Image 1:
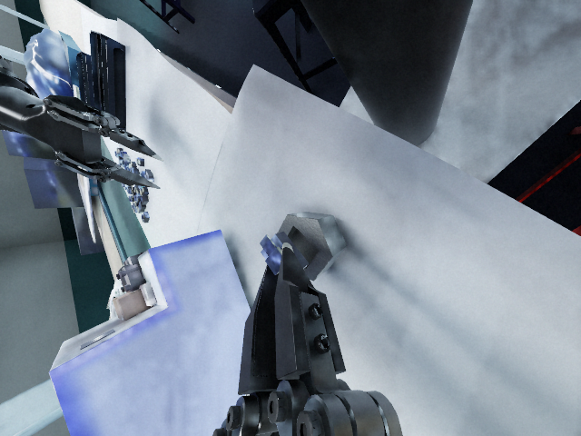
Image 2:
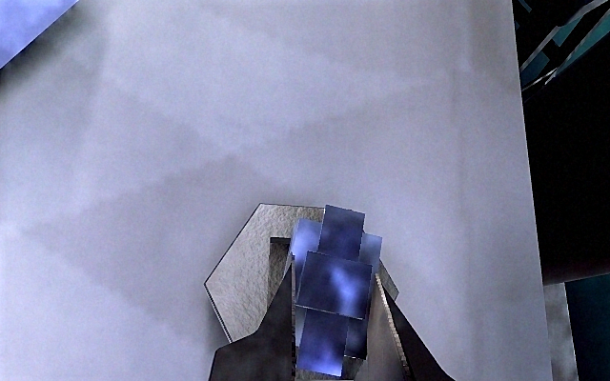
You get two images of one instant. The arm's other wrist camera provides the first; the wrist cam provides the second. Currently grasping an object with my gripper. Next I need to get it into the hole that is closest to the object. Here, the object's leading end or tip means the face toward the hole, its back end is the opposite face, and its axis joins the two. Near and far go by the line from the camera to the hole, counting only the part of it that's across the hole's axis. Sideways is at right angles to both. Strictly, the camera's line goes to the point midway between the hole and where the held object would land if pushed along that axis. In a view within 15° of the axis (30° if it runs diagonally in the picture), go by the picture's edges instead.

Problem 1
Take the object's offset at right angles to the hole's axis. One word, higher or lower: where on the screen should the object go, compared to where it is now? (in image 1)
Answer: higher
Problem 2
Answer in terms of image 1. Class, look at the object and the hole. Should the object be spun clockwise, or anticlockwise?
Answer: anticlockwise
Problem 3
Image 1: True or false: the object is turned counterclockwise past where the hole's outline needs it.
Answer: False
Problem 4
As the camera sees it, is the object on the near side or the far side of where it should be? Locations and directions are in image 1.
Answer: the near side
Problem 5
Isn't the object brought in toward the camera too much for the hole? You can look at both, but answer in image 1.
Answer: Yes
